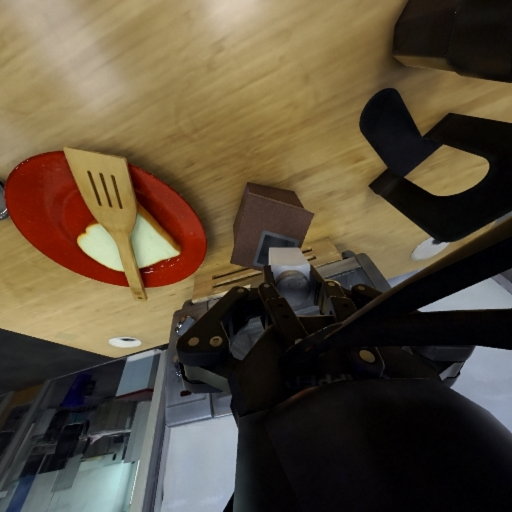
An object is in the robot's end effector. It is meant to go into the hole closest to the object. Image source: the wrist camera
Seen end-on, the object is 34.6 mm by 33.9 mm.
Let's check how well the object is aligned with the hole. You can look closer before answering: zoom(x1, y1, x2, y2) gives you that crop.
zoom(230, 220, 340, 330)
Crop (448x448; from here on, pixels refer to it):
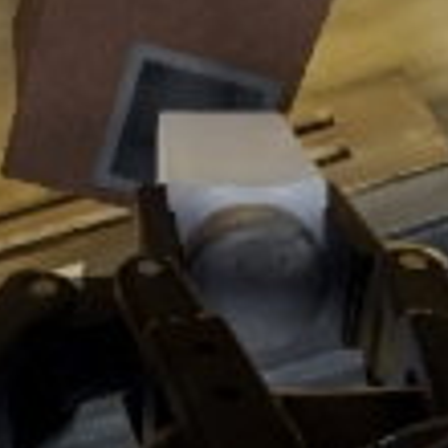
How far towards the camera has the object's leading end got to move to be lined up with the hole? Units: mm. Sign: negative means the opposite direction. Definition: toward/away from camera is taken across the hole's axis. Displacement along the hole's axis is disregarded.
5.3
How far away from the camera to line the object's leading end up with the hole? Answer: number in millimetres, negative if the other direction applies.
-5.3
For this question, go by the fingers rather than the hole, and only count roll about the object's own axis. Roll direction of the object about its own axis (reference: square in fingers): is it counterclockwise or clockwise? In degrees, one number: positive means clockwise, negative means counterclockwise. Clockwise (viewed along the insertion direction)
0
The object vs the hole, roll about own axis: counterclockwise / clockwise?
Counterclockwise
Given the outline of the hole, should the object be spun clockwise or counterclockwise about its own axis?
Clockwise
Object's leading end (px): (216, 169)
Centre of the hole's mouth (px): (185, 134)
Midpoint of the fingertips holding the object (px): (232, 215)
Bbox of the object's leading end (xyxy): [156, 111, 280, 224]
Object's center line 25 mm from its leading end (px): (228, 205)
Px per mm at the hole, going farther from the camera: 3.0
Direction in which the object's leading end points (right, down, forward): [0.02, -0.34, 0.94]
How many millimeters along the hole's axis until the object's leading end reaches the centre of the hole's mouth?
Unclear at this size: roughly 6 to 30 mm. A closer look would help.
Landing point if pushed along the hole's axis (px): (208, 144)
